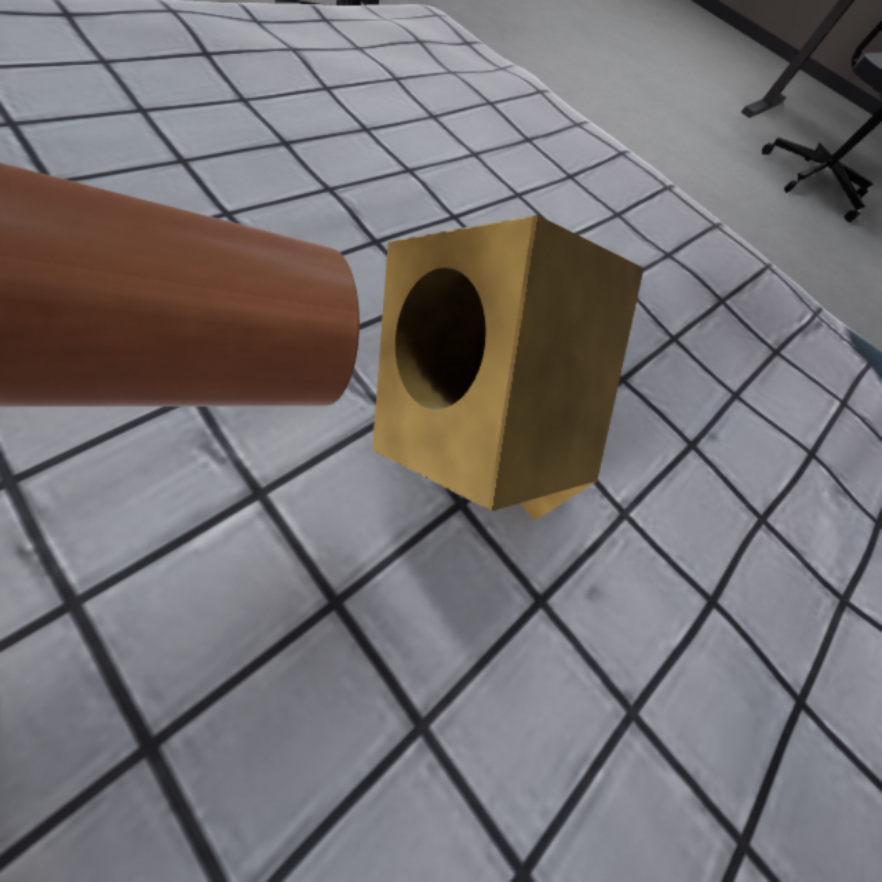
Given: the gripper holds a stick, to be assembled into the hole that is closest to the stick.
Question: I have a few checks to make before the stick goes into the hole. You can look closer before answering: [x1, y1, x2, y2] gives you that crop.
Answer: [50, 30, 600, 580]
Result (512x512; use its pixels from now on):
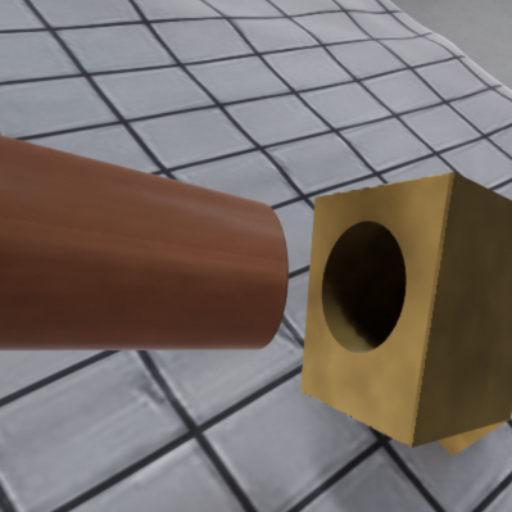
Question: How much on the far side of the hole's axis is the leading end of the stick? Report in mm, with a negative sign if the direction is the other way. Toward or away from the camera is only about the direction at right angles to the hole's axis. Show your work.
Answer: Leading end at (257, 279), hole at (358, 289)
Gap along the axis ≈ 23.1 mm
Pushed straight in, it lands at (354, 290)
Its miss has a component of 4.4 px further from the camera
Scale that way ≈ 2.9 px/mm
Offset = 4.4 / 2.9 = 1.5 mm
So: 1.5
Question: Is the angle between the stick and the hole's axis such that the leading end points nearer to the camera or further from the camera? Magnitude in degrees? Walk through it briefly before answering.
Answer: Leading end at (257, 279)
20 mm back along its center line: (129, 264)
If it were straight, that would be at (130, 265)
The difference has a component of 1.4 px further from the camera
At about 1.41 px/mm, that's 1.4 / 1.41 = 1.0 mm
Its back end leans asin(1.0 / 20) = 3° that way, so its leading end points nearer to the camera
So: Nearer, 3 degrees
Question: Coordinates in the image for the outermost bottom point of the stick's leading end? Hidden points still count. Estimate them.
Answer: (254, 348)
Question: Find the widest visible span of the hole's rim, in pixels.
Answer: 132 px
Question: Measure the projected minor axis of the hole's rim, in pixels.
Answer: 83 px
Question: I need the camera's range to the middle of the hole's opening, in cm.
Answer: 8.5 cm
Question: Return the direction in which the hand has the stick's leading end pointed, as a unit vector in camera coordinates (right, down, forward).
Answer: [0.78, -0.06, 0.62]
